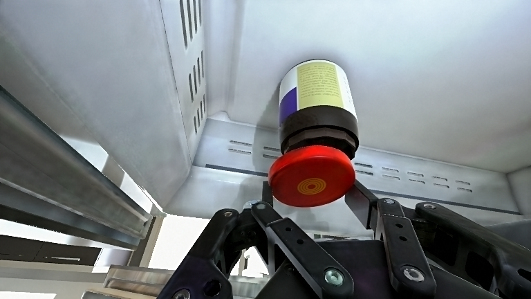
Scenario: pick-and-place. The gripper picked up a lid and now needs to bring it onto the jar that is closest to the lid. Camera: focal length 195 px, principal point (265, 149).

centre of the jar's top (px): (318, 156)
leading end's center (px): (309, 175)
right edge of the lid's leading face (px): (351, 168)
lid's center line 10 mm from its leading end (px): (311, 185)
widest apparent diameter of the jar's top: 71 px
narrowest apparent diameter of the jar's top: 35 px
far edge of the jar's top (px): (319, 171)
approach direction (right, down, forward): [0.07, -0.84, 0.53]
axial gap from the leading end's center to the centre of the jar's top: 17.4 mm
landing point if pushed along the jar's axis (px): (307, 155)
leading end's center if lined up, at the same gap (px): (320, 175)
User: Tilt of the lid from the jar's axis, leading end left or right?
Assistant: left
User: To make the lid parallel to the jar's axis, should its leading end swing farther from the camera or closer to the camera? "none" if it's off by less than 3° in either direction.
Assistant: closer
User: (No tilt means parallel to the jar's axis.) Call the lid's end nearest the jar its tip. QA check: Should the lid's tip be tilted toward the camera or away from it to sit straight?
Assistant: The tip should be tilted 12° toward the camera.
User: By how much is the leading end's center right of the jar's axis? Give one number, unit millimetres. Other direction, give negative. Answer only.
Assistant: -8.8
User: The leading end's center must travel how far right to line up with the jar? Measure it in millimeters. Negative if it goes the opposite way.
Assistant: 8.8
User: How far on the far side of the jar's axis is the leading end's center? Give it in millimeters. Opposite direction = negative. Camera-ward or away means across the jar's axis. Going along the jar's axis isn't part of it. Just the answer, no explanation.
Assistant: -2.5
